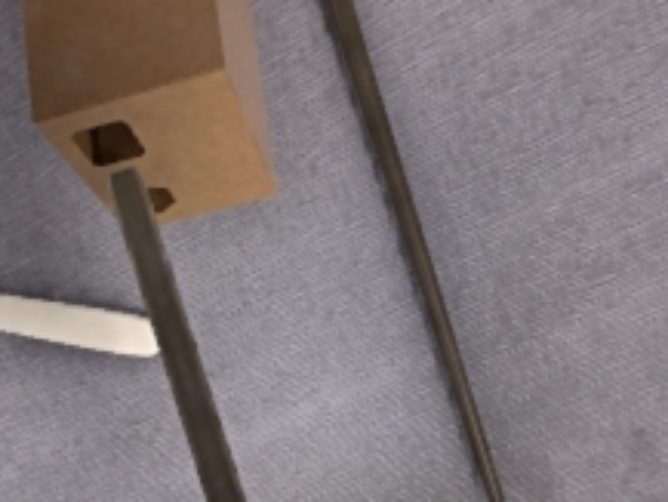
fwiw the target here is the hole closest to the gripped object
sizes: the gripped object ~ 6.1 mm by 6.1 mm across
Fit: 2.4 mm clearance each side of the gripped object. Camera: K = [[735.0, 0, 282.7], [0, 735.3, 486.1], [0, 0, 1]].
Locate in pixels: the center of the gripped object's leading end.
x=123, y=175

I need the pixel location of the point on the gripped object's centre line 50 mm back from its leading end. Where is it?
x=206, y=438

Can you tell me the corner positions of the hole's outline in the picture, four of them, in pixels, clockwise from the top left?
x=67, y=134, x=124, y=118, x=148, y=154, x=95, y=168

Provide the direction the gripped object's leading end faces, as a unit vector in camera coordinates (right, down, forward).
[-0.31, -0.93, 0.17]

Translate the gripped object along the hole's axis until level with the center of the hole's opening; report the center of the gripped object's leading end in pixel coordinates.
x=118, y=129

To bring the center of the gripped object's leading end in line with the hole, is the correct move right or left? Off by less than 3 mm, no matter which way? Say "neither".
neither

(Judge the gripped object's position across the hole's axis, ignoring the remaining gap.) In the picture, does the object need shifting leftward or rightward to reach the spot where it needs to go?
It needs shifting leftward.

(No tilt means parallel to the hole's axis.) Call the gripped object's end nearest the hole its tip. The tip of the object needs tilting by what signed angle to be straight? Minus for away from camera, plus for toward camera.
+2°

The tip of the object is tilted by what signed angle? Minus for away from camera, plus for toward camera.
-2°

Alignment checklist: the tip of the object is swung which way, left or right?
left

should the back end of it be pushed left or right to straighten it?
left

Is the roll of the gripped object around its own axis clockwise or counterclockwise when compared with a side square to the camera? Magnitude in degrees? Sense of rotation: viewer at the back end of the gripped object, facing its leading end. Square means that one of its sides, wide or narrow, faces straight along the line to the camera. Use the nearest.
Can't tell exactly from this view: probably between 3 degrees clockwise and 31 degrees counterclockwise. I'd look again from closer, or from another side.

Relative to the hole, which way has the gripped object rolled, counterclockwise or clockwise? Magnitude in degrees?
Can't tell exactly from this view: probably between 18 degrees clockwise and 16 degrees counterclockwise. A closer look or another angle would help.

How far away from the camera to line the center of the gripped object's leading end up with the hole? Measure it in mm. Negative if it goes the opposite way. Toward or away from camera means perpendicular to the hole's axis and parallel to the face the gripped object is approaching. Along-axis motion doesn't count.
4
